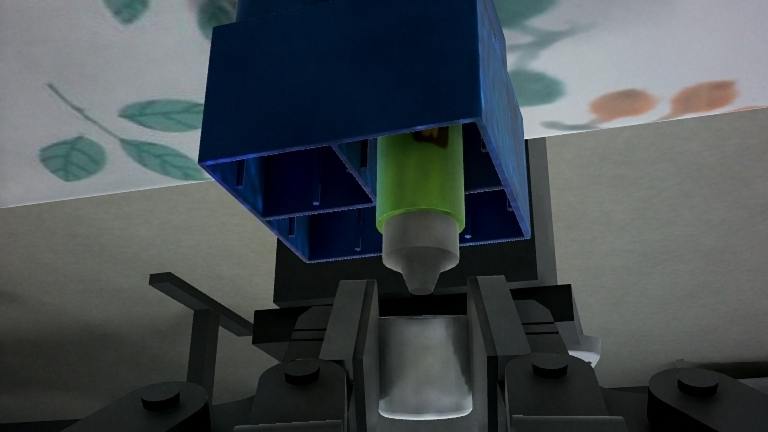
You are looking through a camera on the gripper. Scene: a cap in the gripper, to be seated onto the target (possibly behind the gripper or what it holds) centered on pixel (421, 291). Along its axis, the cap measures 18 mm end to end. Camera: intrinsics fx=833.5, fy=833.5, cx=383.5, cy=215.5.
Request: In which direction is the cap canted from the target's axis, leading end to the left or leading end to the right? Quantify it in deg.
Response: Left, 1°
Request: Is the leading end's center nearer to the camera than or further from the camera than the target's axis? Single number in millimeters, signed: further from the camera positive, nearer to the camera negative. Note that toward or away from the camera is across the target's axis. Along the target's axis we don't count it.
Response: 0.1
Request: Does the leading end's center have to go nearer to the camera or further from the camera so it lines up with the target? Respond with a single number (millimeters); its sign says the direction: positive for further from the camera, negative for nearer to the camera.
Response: -0.1
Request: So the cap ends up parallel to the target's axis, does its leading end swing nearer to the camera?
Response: No
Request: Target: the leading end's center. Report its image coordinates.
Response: (422, 316)
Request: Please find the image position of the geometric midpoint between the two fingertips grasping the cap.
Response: (423, 341)
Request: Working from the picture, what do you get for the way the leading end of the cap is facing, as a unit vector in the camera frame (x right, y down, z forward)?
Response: [-0.03, -0.99, 0.10]
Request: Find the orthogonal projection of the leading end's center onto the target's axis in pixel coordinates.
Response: (421, 316)
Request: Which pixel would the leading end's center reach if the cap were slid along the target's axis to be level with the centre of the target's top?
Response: (422, 291)
